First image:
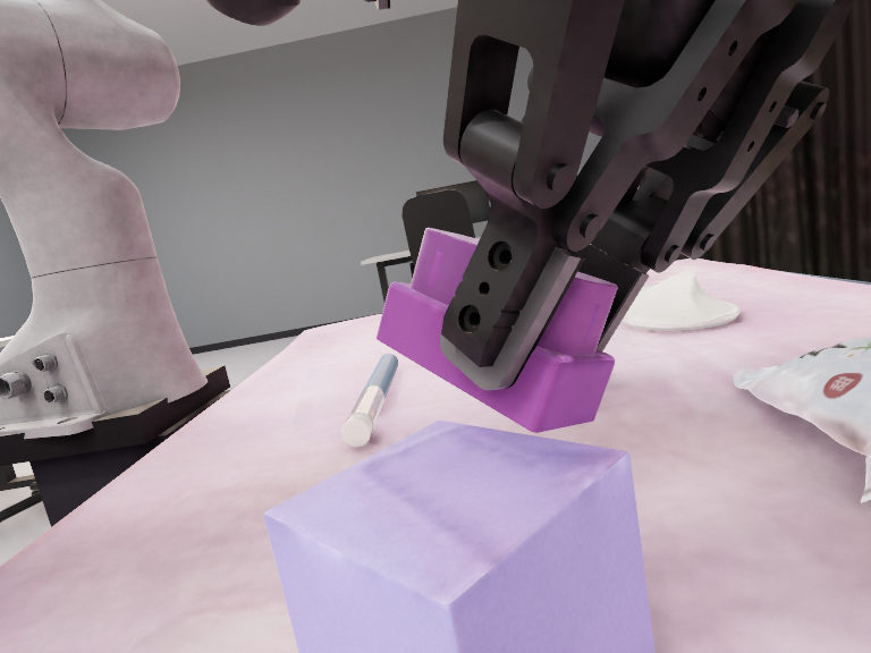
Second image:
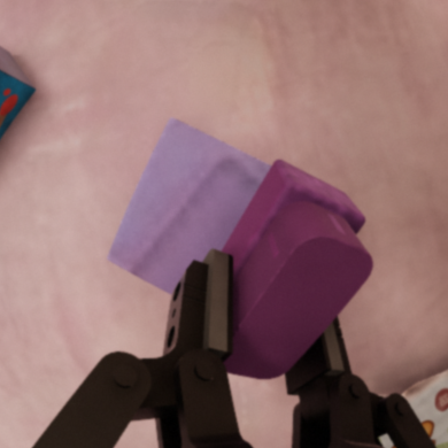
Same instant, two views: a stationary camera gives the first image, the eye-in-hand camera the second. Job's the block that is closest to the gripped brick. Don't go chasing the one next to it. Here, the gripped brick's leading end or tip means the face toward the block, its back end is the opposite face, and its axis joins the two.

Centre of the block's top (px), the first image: (443, 481)
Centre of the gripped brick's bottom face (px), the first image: (477, 376)
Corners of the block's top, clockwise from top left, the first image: (260, 512), (438, 418), (630, 449), (452, 610)
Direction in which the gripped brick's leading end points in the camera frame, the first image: [-0.26, 0.94, 0.22]
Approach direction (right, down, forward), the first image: [0.18, 0.97, 0.17]
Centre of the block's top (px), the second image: (204, 225)
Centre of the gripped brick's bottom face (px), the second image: (267, 248)
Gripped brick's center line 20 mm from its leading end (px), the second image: (278, 283)
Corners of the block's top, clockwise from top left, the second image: (169, 115), (313, 185), (244, 329), (104, 262)
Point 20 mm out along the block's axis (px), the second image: (199, 230)
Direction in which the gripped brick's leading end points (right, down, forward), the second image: [-0.21, -0.43, 0.88]
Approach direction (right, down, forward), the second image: [-0.13, 0.00, 0.99]
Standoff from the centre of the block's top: 19.9 mm
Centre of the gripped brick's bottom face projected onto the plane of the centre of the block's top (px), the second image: (263, 240)
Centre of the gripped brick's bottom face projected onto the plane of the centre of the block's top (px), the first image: (489, 440)
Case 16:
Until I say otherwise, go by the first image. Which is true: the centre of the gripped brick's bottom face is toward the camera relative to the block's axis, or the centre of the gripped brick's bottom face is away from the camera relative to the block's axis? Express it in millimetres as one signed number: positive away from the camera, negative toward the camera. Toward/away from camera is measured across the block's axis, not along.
20.8
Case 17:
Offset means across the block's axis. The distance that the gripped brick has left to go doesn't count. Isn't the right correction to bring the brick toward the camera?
Yes
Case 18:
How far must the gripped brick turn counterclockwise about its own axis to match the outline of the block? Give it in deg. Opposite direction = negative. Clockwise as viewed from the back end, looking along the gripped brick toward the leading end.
1
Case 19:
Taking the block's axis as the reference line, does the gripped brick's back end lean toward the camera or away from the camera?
Toward
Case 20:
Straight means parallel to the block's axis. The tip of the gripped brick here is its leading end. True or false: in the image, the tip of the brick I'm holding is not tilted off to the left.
False
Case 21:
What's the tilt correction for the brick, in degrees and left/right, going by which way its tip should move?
26° right
